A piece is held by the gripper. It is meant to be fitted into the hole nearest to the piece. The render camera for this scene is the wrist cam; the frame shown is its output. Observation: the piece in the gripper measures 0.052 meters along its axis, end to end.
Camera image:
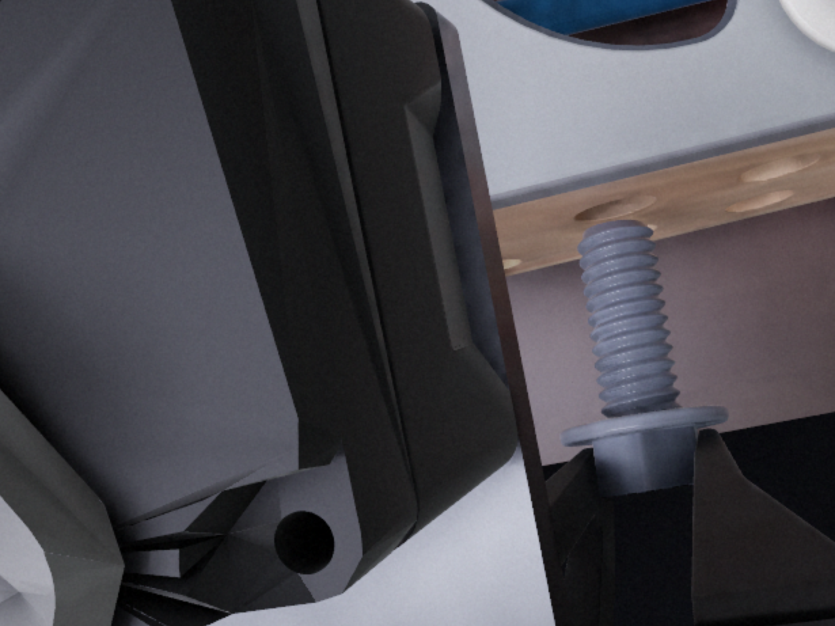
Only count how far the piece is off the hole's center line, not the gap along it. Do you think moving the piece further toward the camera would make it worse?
Yes
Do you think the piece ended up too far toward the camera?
Yes
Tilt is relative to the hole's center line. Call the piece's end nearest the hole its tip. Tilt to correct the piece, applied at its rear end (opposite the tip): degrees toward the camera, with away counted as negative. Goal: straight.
-6.7°
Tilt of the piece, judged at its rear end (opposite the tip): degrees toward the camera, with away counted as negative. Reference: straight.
6.7°
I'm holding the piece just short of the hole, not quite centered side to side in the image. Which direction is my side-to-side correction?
Rightward.
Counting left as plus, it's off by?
0.8 mm
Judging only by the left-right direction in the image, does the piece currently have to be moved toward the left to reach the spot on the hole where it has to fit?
No
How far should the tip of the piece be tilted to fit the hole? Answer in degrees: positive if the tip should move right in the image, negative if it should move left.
-4.6°
